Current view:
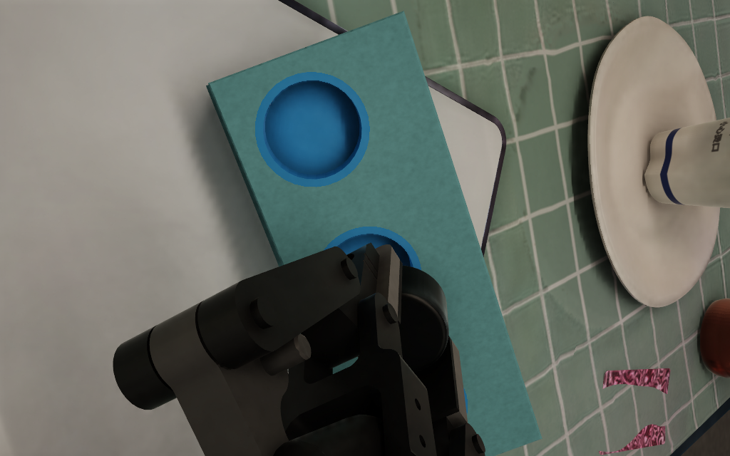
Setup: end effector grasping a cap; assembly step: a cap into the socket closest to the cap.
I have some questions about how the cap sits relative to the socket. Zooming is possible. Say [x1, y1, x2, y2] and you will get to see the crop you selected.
[260, 180, 510, 430]
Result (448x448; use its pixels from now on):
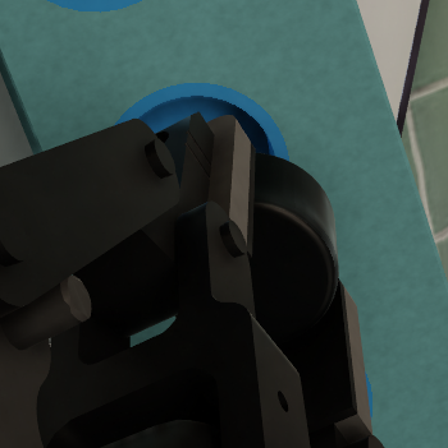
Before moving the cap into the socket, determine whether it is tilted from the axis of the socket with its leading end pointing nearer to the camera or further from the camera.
nearer
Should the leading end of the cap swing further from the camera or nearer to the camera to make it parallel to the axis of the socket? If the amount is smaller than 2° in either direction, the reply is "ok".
further
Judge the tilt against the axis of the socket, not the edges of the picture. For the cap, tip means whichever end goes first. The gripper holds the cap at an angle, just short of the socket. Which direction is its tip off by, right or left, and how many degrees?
Right, 11 degrees
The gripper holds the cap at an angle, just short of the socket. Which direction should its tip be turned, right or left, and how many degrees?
Left, 11 degrees
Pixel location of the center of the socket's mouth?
(194, 176)
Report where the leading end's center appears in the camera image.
(248, 226)
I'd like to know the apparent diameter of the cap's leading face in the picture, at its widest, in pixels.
173 px
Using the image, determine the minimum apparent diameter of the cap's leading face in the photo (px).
146 px
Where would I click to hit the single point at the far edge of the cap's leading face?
(272, 295)
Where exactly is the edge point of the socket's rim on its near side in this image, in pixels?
(169, 100)
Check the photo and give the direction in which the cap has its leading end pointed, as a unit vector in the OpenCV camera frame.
[0.05, -0.43, 0.90]
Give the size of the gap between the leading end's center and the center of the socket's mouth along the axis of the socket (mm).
31 mm
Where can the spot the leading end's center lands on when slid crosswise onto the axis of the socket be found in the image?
(209, 231)
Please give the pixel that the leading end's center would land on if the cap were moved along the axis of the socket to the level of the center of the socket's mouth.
(228, 172)
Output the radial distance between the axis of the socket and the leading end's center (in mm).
7 mm
